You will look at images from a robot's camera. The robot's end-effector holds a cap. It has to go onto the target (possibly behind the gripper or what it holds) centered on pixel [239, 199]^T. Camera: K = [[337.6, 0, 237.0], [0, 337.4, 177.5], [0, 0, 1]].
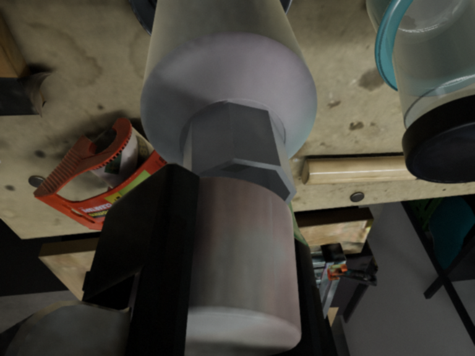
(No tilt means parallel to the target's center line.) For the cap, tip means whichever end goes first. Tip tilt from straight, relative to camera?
2° toward the camera.
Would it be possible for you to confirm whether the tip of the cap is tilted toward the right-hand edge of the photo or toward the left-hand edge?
It is tilted toward the right-hand edge.
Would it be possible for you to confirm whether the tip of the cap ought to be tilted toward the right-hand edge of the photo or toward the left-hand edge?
It ought to be tilted toward the left-hand edge.
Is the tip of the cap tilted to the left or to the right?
The tip is tilted to the right.
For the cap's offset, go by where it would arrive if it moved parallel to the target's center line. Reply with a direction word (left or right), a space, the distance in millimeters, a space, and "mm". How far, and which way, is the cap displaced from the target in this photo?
left 4.8 mm
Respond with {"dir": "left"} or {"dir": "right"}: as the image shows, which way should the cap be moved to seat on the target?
{"dir": "right"}
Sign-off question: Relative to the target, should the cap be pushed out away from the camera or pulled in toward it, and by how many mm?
In toward the camera, 1.5 mm
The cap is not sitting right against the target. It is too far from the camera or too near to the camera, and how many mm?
Too far from the camera, by 1.5 mm.
